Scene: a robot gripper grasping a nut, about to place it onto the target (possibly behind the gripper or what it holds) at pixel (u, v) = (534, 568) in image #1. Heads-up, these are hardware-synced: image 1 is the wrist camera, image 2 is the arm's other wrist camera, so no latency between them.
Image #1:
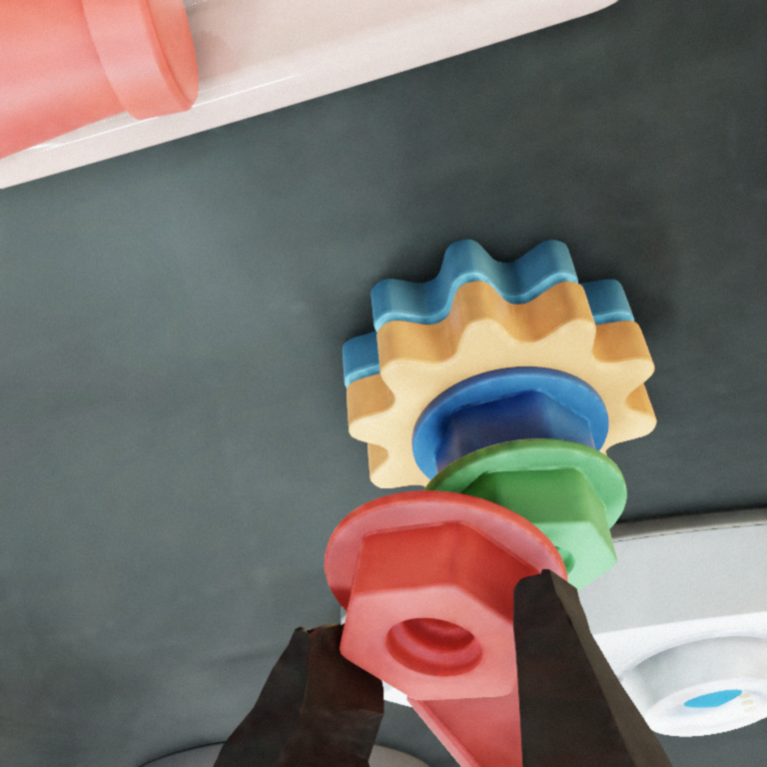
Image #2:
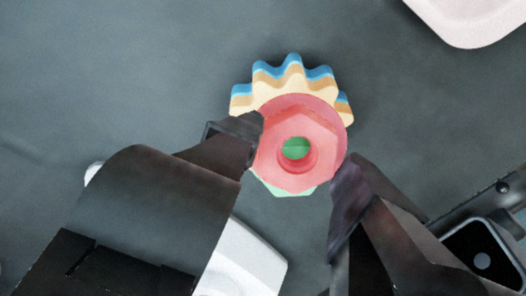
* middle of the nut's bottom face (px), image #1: (445, 572)
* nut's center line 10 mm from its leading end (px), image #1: (436, 631)
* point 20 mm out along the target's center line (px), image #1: (561, 693)
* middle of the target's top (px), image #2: (292, 173)
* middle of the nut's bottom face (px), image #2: (295, 142)
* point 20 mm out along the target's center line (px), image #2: (296, 211)
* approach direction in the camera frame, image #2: [-0.01, -0.59, 0.81]
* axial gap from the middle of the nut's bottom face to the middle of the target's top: 5.7 mm
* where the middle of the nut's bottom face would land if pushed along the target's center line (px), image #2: (294, 132)
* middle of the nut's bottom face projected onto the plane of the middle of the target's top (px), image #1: (440, 538)

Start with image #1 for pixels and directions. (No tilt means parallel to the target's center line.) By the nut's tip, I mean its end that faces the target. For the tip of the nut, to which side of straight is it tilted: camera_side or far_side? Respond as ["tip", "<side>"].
["tip", "far_side"]

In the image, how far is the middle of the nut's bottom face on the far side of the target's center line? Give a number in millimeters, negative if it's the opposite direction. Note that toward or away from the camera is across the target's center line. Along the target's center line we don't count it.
-13.1

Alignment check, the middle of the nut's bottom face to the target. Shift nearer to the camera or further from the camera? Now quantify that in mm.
further, 13.1 mm

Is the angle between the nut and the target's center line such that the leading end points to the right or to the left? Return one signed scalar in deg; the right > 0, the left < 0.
+13

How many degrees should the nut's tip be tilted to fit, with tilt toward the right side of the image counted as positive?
-13°
